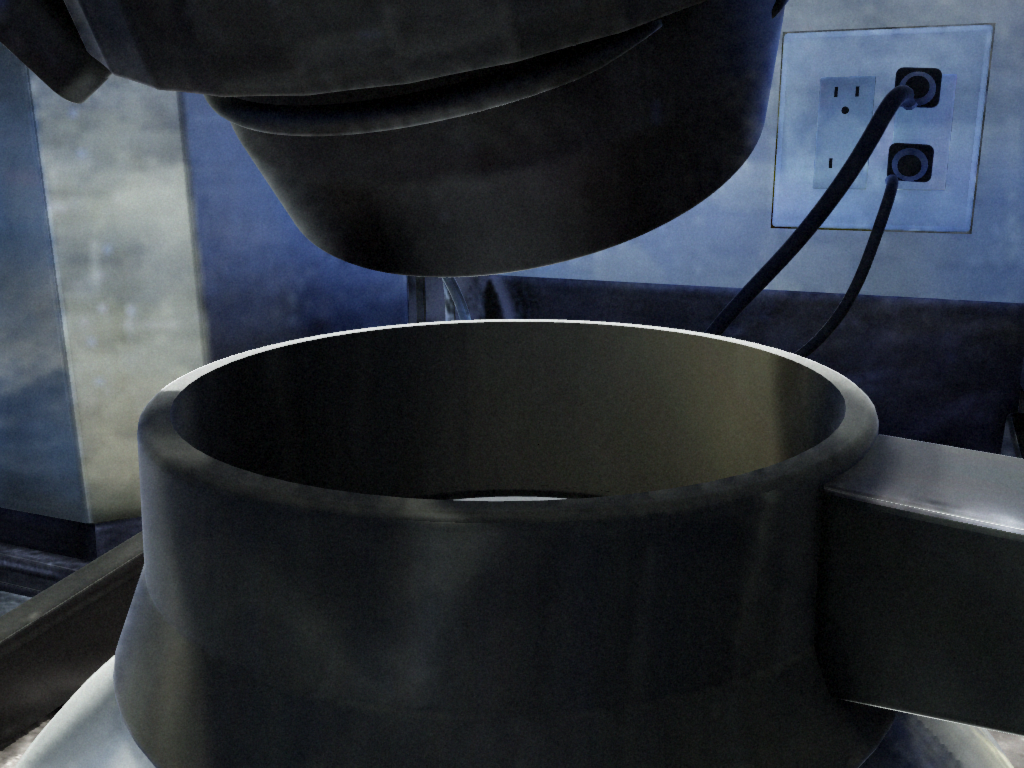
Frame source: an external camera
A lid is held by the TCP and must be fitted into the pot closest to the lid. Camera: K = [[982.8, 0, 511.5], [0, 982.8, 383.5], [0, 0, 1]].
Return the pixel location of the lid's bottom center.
(520, 140)
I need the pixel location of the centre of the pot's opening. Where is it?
(508, 383)
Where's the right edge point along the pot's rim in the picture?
(831, 380)
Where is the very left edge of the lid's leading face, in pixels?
(292, 183)
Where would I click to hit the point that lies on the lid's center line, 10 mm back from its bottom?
(505, 70)
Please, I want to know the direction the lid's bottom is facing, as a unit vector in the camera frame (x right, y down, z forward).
[0.20, 0.75, 0.63]
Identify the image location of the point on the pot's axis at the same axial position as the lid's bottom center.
(505, 141)
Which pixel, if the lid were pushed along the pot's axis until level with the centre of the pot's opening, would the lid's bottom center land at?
(521, 383)
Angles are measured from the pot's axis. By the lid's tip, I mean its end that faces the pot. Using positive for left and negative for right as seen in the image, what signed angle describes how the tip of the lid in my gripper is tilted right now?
-11°
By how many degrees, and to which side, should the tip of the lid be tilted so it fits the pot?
11° to the left
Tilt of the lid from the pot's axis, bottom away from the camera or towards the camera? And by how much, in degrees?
26° away
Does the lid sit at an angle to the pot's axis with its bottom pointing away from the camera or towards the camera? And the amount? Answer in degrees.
26° away
